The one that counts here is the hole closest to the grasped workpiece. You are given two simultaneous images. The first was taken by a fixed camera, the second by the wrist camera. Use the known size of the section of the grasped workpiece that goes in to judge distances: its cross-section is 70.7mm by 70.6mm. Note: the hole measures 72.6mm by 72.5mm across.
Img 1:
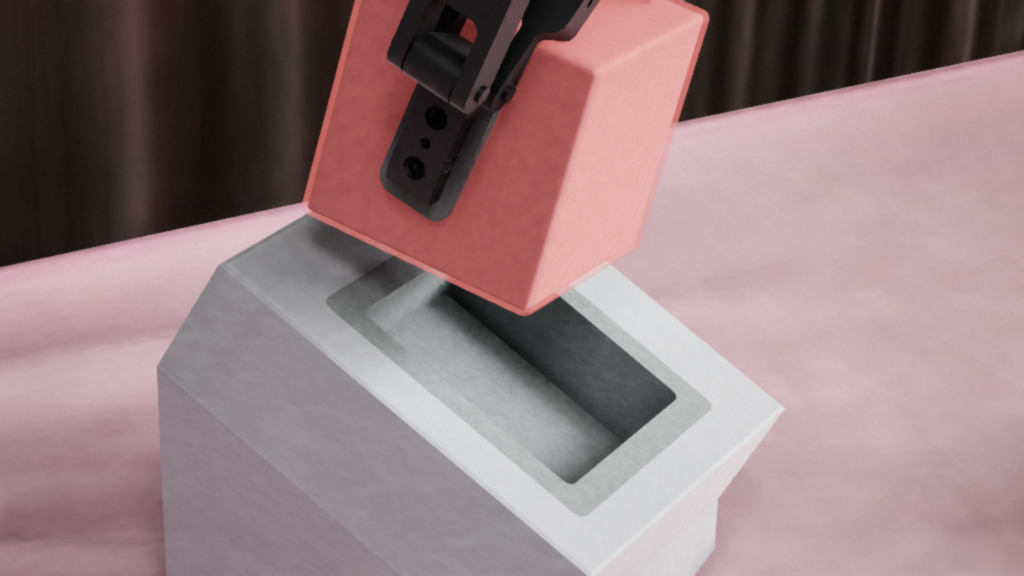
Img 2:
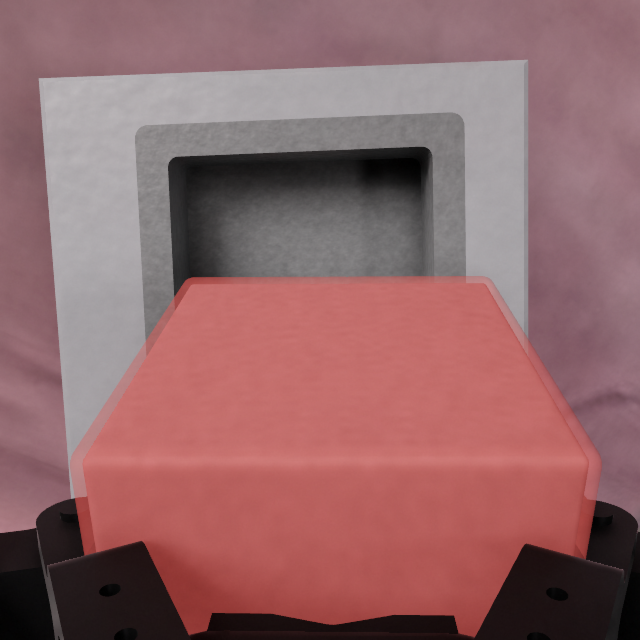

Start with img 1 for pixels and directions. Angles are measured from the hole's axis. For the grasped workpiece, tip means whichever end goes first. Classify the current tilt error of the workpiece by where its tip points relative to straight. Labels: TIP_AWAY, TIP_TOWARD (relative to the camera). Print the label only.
TIP_TOWARD

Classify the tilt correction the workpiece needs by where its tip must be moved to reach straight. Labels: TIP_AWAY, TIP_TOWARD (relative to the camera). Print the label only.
TIP_AWAY

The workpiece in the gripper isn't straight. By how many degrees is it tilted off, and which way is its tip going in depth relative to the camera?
4.8°, tip toward the camera

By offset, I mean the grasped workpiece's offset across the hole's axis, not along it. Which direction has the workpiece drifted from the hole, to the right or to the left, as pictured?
It has drifted to the left.

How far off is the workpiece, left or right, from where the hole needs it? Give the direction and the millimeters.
30 mm left

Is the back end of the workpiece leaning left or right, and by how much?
Left, 16.1°

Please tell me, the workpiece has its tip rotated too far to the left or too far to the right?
Too far to the right.

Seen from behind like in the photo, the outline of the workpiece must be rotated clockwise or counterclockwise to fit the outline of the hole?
counterclockwise

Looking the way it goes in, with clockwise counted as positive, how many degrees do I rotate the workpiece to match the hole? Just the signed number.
-1.7
